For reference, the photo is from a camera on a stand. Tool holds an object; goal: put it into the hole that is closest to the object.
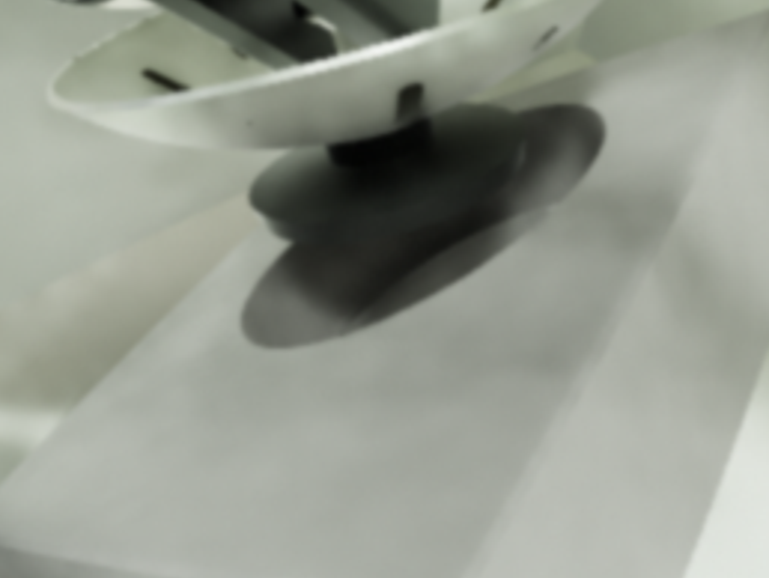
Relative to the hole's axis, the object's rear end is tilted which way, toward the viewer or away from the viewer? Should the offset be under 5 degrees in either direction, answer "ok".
Toward
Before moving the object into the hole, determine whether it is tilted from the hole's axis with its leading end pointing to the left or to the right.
Left
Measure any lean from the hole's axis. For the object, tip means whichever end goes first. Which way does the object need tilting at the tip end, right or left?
Right
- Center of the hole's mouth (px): [415, 214]
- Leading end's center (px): [391, 179]
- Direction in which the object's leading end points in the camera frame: [0.21, 0.87, 0.45]
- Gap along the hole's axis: 7 mm
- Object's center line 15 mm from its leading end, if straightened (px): [339, 93]
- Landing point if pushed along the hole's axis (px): [414, 217]
